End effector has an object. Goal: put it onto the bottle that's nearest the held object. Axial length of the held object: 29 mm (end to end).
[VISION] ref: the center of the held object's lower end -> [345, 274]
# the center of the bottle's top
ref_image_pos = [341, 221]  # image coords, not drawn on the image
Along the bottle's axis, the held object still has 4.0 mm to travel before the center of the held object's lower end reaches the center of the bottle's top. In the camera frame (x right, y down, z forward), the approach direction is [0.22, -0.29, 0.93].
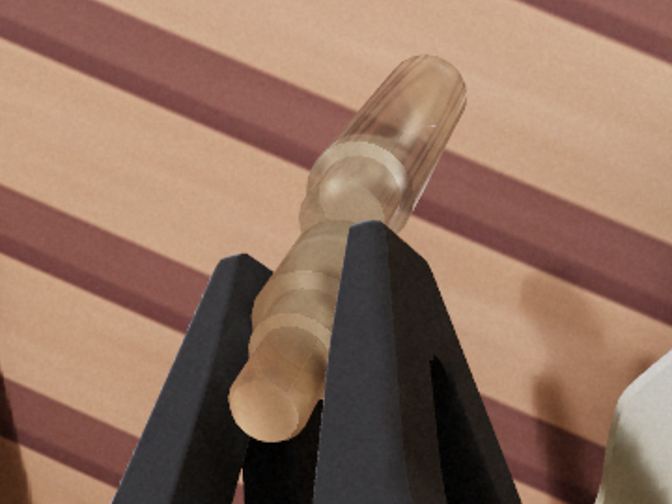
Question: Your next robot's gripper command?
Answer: Swing the object's tail end 3° right and 6° toward the top of the picture, pivoting on its leading end. Move the object 1.3 mm left and 5.0 mm toward the top of the picture. Then guide it straight on.
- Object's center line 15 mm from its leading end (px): [307, 338]
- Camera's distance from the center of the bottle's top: 14.4 cm
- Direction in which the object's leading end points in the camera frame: [0.27, -0.39, 0.88]
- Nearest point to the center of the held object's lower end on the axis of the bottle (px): [334, 233]
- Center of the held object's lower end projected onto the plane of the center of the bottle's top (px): [352, 262]
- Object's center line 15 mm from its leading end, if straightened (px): [314, 326]
